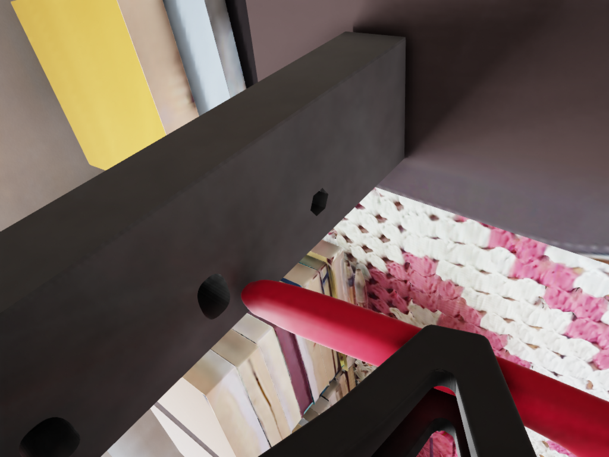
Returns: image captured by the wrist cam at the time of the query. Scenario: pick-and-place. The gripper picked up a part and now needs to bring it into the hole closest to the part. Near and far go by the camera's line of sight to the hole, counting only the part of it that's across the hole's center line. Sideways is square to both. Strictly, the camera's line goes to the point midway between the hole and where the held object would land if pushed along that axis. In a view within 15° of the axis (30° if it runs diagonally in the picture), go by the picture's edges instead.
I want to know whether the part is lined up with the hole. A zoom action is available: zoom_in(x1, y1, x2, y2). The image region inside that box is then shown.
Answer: zoom_in(130, 180, 360, 410)
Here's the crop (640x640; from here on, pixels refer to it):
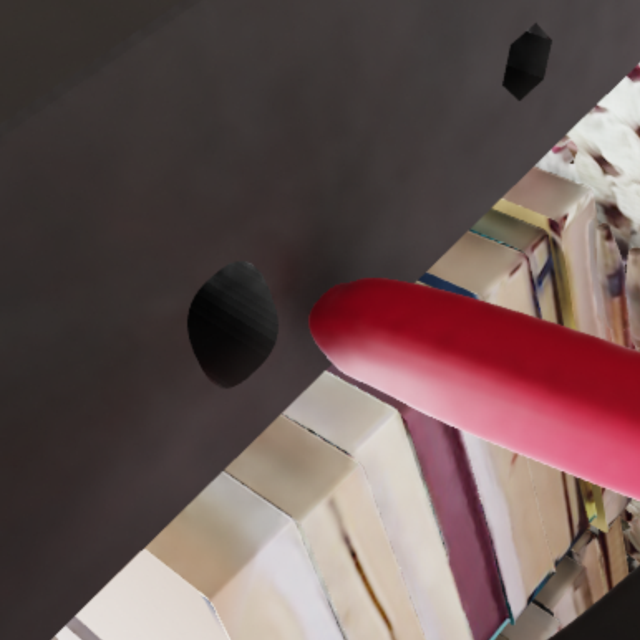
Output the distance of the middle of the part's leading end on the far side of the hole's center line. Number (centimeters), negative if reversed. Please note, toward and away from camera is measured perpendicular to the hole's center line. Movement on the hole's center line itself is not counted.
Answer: 0.75
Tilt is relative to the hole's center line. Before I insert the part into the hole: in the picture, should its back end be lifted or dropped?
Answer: Dropped
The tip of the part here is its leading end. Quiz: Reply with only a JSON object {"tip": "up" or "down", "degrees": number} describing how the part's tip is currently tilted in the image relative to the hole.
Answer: {"tip": "down", "degrees": 7.0}
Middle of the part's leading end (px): (321, 310)
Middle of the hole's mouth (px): (234, 325)
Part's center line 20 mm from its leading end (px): (452, 361)
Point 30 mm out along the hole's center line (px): (426, 445)
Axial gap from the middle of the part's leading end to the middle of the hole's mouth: 0.40 cm
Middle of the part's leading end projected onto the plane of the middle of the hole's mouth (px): (298, 297)
